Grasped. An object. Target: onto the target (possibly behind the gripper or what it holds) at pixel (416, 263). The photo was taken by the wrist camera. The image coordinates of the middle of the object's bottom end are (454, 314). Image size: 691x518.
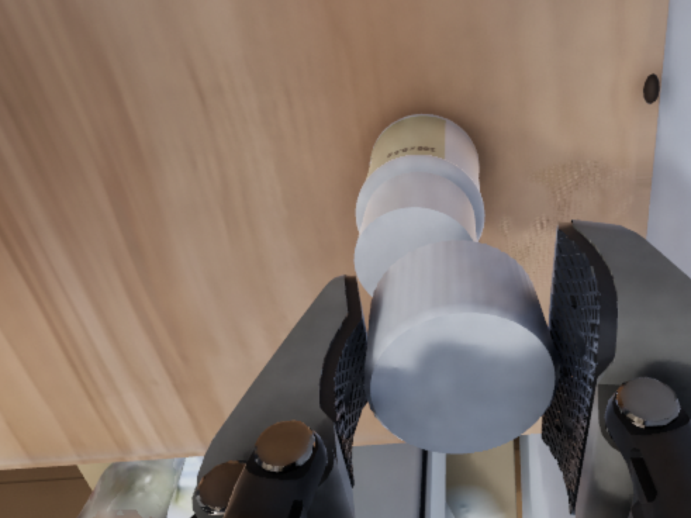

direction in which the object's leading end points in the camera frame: [-0.08, -0.51, 0.85]
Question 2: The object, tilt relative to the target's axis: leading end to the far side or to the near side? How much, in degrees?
far side, 1°
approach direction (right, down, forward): [-0.02, -0.53, 0.85]
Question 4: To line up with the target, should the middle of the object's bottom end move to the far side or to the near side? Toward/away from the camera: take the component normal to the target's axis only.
far side
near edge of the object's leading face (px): (458, 239)
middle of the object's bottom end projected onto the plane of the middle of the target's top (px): (453, 252)
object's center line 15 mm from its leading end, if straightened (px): (455, 358)
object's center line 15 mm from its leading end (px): (459, 357)
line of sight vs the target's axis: 31°
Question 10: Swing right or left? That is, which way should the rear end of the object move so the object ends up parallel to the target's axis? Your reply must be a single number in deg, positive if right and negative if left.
-4
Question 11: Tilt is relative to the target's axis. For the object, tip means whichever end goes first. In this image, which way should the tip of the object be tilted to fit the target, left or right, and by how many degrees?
Right, 4 degrees
